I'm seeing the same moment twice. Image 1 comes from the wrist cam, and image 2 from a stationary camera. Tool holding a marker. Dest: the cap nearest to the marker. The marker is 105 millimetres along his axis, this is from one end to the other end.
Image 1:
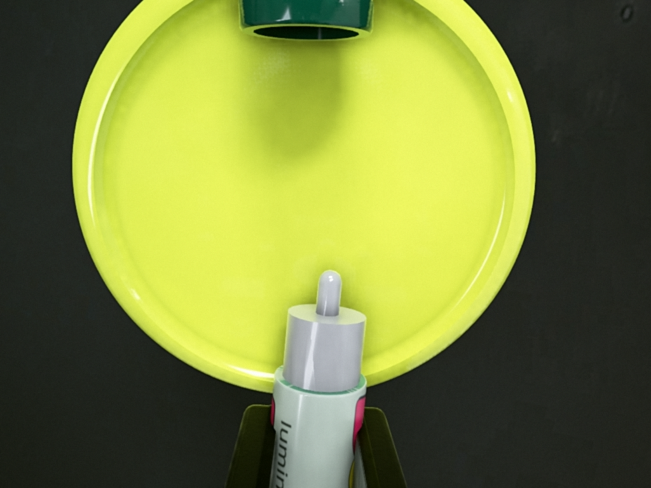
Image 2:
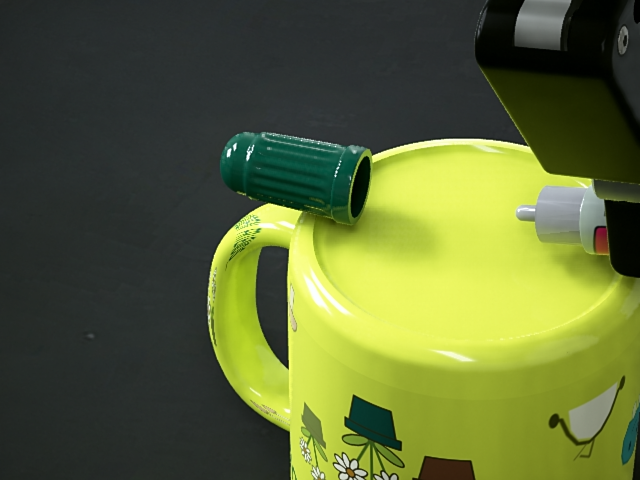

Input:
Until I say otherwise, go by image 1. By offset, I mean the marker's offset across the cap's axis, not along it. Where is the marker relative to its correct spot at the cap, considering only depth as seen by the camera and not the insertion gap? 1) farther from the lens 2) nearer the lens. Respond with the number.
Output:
1
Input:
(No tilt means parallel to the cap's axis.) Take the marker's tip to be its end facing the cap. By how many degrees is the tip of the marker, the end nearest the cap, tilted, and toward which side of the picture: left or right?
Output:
4° to the right
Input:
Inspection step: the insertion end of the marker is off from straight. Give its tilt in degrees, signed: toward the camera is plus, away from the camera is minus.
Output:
-14°
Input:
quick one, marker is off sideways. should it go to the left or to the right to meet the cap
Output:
to the left
